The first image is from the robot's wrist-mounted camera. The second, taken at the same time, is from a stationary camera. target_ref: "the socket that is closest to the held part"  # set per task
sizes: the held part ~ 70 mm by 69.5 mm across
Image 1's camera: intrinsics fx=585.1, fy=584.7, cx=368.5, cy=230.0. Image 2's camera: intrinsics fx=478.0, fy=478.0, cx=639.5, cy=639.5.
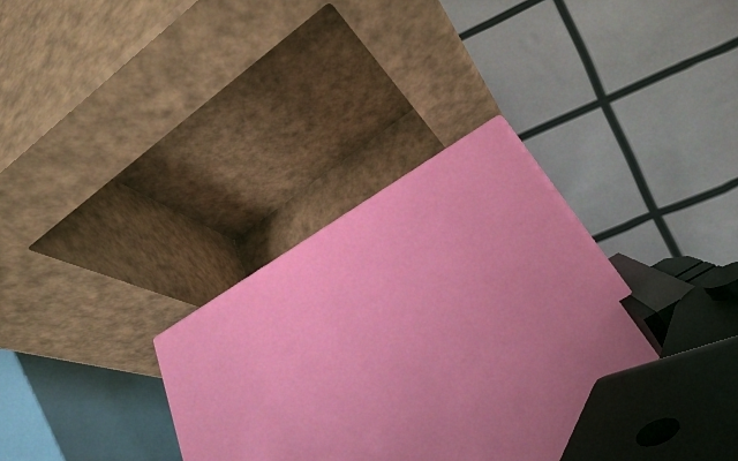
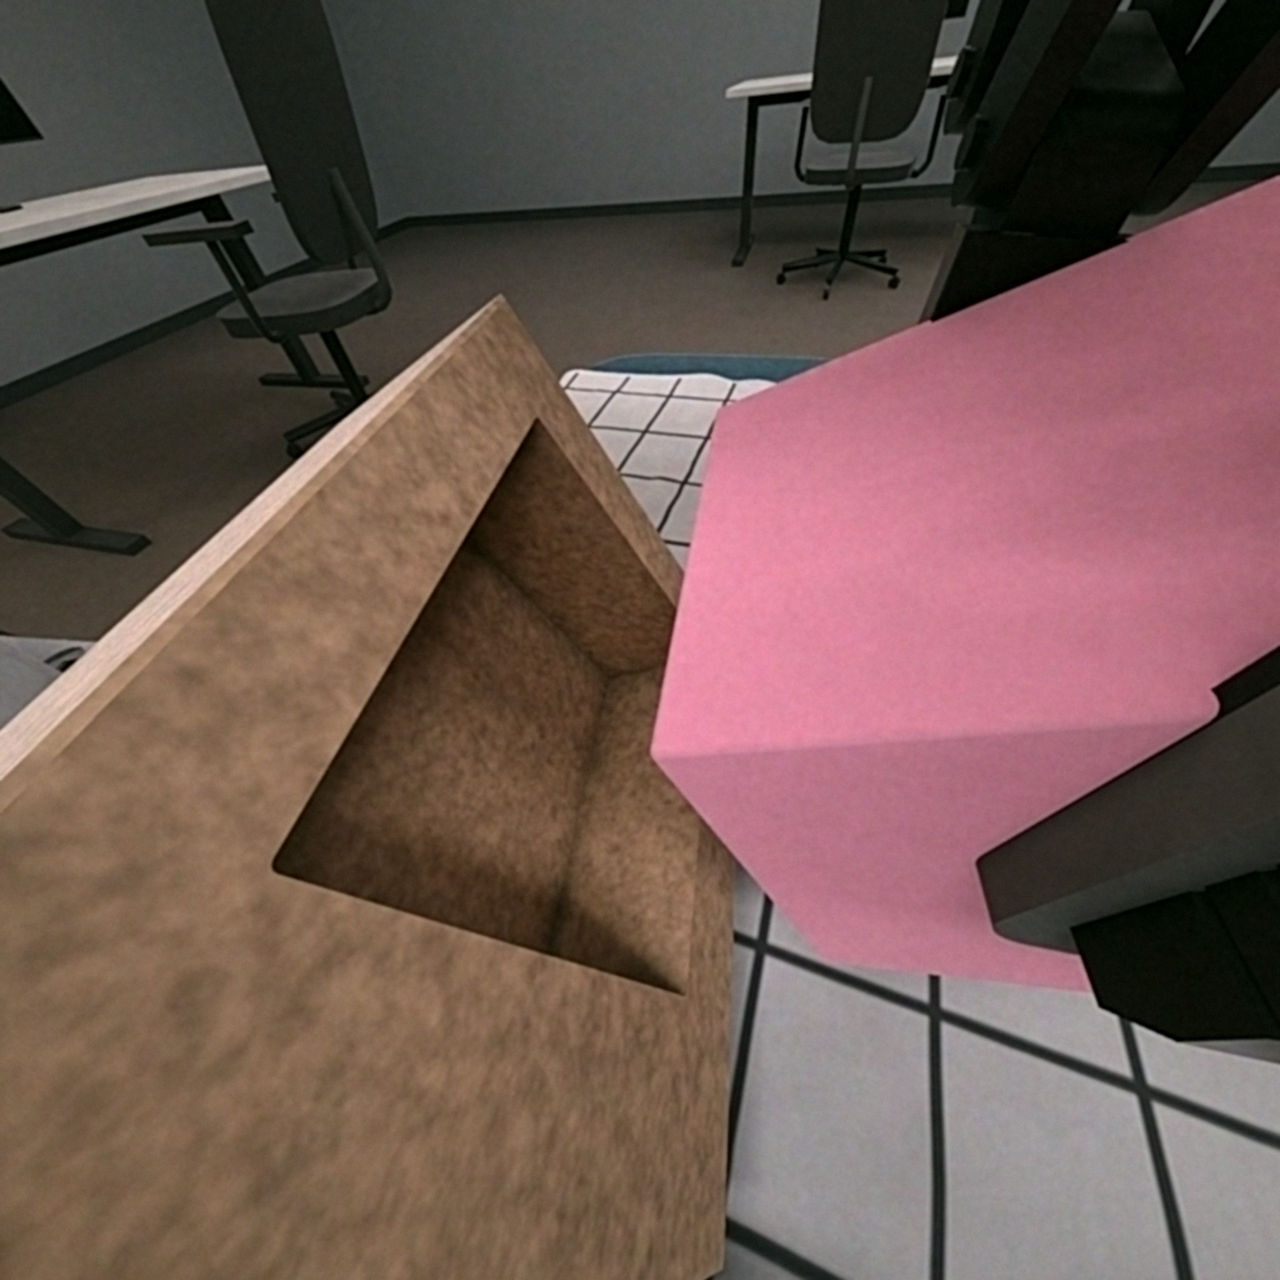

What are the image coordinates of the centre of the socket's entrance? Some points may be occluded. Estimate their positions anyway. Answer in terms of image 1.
(286, 211)
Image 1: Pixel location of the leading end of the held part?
(390, 284)
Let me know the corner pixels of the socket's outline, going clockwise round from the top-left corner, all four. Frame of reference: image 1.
(26, 248), (329, 1), (474, 184), (262, 328)
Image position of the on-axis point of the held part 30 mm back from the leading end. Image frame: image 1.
(455, 415)
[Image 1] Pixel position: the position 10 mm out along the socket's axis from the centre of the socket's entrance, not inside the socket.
(300, 247)
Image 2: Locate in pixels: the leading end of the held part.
(767, 679)
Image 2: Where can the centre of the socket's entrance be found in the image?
(611, 705)
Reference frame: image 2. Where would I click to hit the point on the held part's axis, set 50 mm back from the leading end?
(1154, 624)
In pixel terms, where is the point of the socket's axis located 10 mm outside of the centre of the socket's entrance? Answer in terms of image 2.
(664, 696)
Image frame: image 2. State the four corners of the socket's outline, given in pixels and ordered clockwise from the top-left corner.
(537, 415), (712, 658), (686, 997), (265, 870)
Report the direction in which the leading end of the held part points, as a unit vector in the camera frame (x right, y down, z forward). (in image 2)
[-0.88, 0.18, 0.45]
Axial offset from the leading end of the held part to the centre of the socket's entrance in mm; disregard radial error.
21.7 mm
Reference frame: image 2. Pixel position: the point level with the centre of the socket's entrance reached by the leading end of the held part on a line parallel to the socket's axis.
(660, 698)
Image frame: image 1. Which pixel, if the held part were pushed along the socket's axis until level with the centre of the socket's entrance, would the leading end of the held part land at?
(354, 209)
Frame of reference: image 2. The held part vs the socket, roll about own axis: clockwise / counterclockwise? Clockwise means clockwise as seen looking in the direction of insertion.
clockwise
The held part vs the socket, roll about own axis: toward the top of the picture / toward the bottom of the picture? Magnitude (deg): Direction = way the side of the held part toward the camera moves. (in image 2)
up, 3.6 degrees
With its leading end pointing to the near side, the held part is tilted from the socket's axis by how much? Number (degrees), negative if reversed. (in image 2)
2.7
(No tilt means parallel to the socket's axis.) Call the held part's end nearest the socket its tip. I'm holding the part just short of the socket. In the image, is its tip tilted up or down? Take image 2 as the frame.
Up
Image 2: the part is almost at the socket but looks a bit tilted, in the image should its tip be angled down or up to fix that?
its tip should be angled down.
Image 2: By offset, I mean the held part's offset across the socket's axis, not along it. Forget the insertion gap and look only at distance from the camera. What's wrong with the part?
Too far from the camera.
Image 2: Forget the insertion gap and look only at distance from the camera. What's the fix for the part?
Move it toward the camera.
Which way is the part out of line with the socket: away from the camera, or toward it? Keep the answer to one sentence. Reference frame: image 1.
It is out of line away from the camera.
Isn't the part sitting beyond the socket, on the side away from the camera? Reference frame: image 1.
Yes
